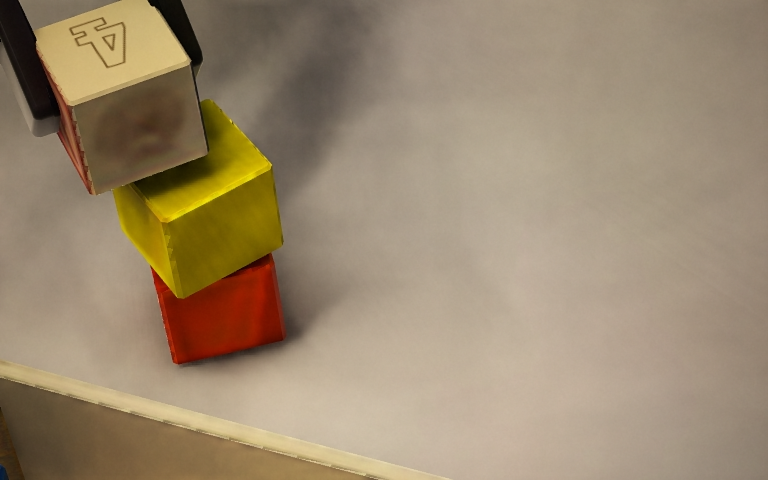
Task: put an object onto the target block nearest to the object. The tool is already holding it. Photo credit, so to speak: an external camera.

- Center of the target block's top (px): [186, 157]
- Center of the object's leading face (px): [130, 139]
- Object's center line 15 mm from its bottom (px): [119, 91]
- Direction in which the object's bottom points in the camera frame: [0.09, 0.71, 0.70]
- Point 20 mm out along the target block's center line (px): [174, 94]
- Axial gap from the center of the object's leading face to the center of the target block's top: 5.6 mm
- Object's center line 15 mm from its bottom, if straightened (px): [119, 92]
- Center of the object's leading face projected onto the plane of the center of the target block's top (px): [134, 156]

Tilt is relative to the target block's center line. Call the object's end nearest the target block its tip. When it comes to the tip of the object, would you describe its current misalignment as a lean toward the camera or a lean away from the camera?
Toward

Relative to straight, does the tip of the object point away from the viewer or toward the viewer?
toward

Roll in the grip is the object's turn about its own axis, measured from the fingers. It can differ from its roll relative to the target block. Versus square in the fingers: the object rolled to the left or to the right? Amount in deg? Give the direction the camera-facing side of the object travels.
0°

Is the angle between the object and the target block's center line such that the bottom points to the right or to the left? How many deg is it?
0°

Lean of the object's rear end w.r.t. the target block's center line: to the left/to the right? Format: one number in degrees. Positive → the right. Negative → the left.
0

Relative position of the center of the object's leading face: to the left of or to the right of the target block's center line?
Left

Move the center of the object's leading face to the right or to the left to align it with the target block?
Right

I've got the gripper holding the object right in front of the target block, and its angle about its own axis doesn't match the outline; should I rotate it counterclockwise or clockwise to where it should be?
Rotate it 9° counterclockwise.

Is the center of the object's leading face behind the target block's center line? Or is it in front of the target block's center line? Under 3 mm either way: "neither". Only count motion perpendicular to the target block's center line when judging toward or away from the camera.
Behind
